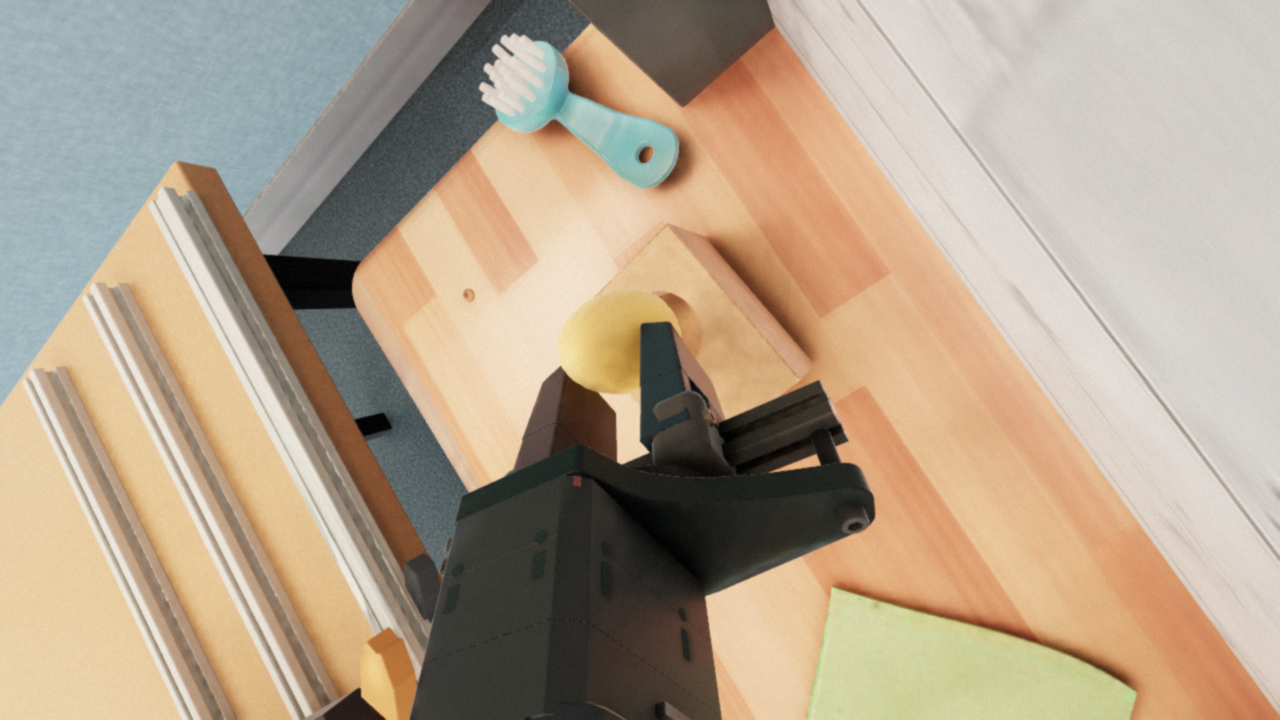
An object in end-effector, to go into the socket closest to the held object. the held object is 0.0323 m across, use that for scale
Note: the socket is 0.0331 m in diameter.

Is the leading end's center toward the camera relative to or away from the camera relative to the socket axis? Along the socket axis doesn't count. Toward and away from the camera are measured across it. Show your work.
Leading end at (632, 340), socket at (657, 335)
Gap along the axis ≈ 32.0 mm
Pushed straight in, it lands at (665, 334)
Its miss has a component of 7.7 px toward the camera
Scale that way ≈ 2.54 px/mm
Offset = 7.7 / 2.54 = 3.0 mm
=> toward
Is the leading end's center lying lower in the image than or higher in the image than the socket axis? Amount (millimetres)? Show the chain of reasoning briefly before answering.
Leading end at (632, 340), socket at (657, 335)
Gap along the axis ≈ 32.0 mm
Pushed straight in, it lands at (665, 334)
Its miss has a component of 0.3 px up in the image
Scale that way ≈ 2.7 px/mm
Offset = 0.3 / 2.7 = 0.1 mm
=> 0.1 mm higher
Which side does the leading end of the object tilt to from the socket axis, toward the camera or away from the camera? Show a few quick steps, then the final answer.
Leading end at (632, 340)
30 mm back along its center line: (595, 347)
If it were straight, that would be at (589, 347)
The difference has a component of 5.4 px toward the camera
At about 3.31 px/mm, that's 5.4 / 3.31 = 1.6 mm
Its tail end leans asin(1.6 / 30) = 3° that way, so its leading end points away from the camera
=> away
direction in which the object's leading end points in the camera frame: [0.32, -0.09, 0.94]
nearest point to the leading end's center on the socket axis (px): (623, 342)
